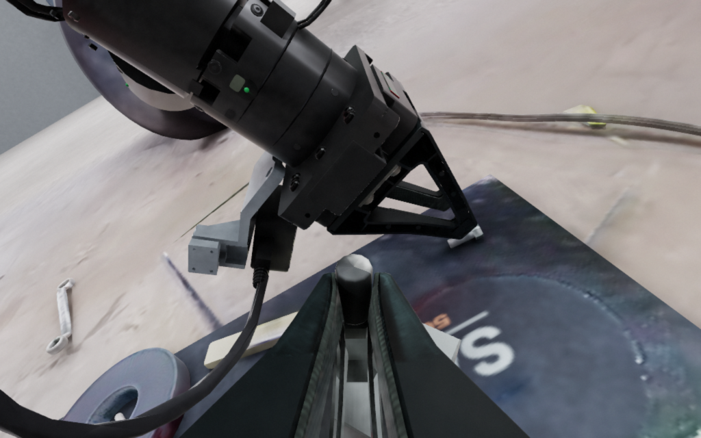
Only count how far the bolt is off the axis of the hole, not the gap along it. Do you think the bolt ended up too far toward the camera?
No

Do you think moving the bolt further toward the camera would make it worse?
No
